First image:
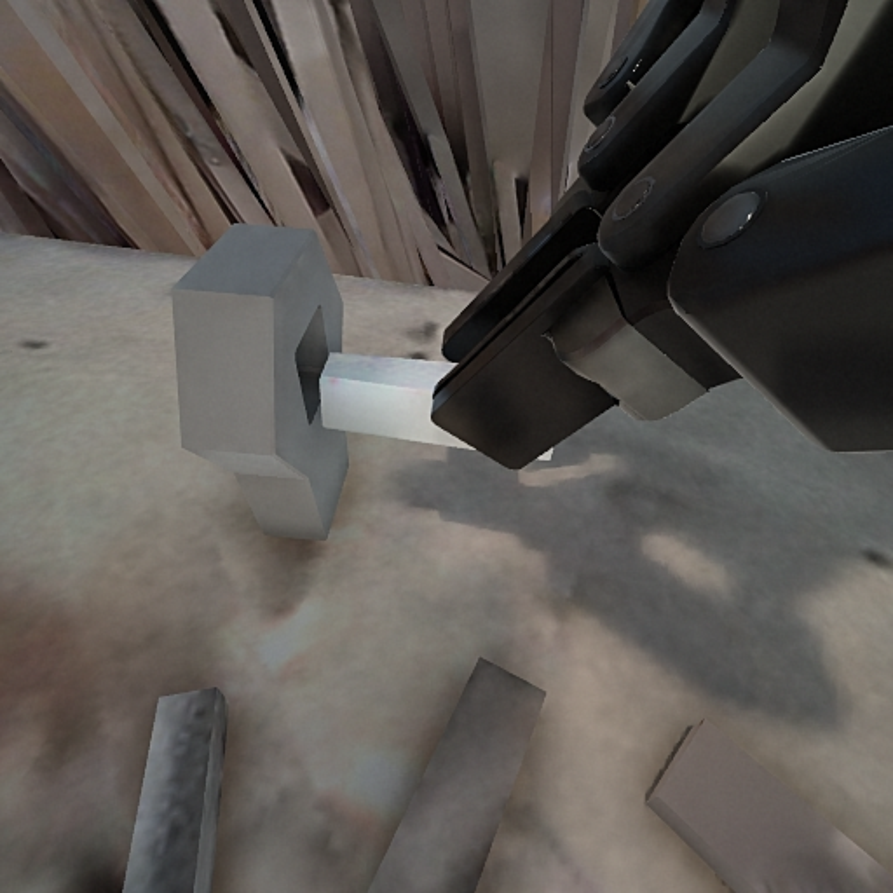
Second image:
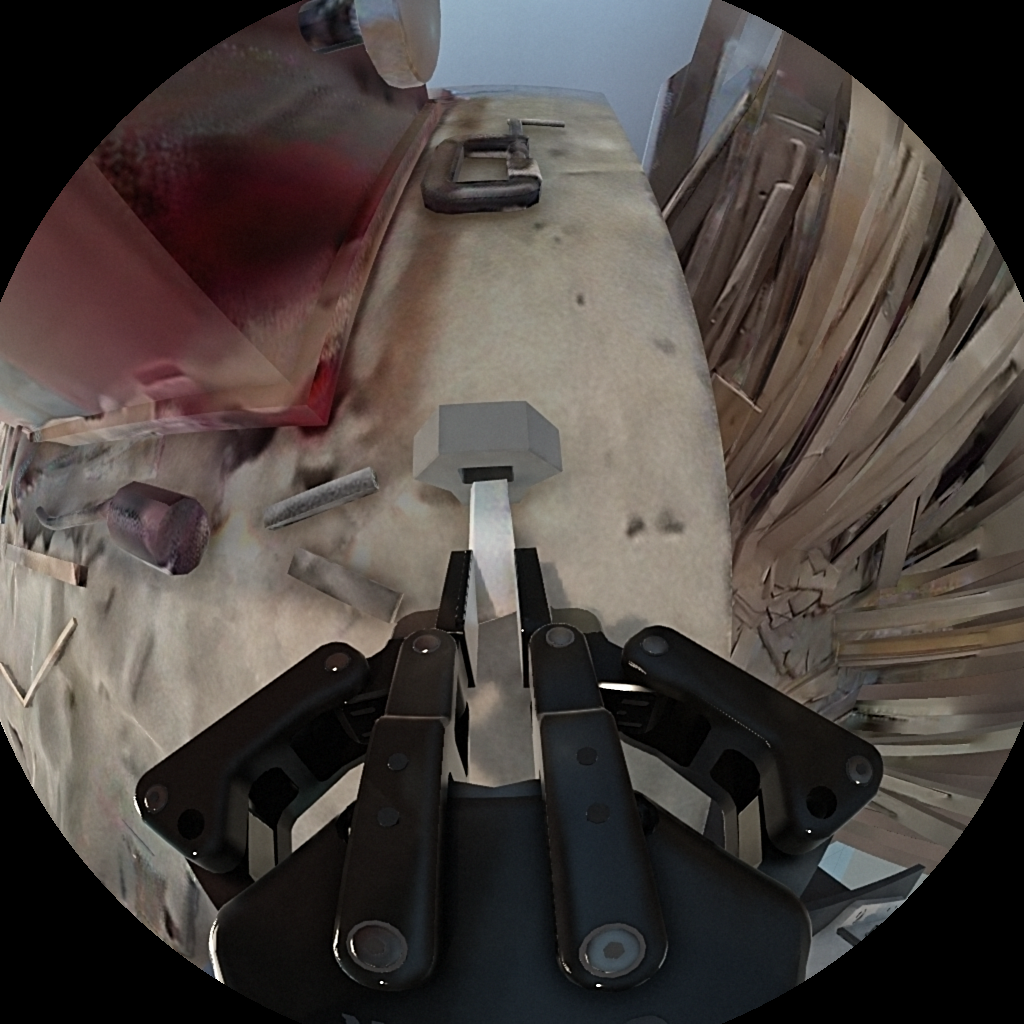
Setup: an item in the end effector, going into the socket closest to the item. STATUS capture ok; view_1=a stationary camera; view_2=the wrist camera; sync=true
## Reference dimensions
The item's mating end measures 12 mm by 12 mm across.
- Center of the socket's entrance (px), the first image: (315, 365)
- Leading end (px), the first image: (323, 389)
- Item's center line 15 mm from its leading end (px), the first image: (399, 397)
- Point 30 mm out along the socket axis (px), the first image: (472, 378)
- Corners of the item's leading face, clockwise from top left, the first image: (329, 350), (331, 402), (318, 429), (314, 374)
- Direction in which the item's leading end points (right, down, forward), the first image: [-0.99, -0.11, 0.00]
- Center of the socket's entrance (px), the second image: (487, 475)
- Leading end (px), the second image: (488, 483)
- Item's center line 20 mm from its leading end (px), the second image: (491, 544)
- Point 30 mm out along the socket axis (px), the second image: (491, 571)
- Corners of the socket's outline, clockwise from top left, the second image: (456, 468), (514, 465), (513, 481), (463, 484)
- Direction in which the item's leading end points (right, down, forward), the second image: [-0.06, -0.98, 0.17]
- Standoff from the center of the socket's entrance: 0.9 mm
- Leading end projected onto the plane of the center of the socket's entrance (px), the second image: (488, 480)
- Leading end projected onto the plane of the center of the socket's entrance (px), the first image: (319, 388)
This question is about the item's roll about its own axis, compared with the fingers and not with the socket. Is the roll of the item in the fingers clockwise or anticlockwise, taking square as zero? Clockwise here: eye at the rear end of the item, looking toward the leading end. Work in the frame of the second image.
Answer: Clockwise
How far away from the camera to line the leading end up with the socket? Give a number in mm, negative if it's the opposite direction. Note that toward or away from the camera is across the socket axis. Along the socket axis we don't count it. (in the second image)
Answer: -5.8
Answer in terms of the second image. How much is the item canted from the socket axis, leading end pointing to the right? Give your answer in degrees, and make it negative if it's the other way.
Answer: -0.5
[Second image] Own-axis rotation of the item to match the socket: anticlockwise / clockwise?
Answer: Anticlockwise
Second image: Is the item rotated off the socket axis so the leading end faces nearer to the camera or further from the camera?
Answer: Nearer
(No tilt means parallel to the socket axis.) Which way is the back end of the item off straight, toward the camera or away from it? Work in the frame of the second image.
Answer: Away from the camera, by 2.0°.
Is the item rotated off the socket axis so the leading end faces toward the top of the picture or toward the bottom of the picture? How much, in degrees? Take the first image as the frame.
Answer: 1.3° up
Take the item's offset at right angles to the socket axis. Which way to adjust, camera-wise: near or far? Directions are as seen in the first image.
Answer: Near.
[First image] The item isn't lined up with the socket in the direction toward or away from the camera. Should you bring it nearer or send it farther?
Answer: Nearer
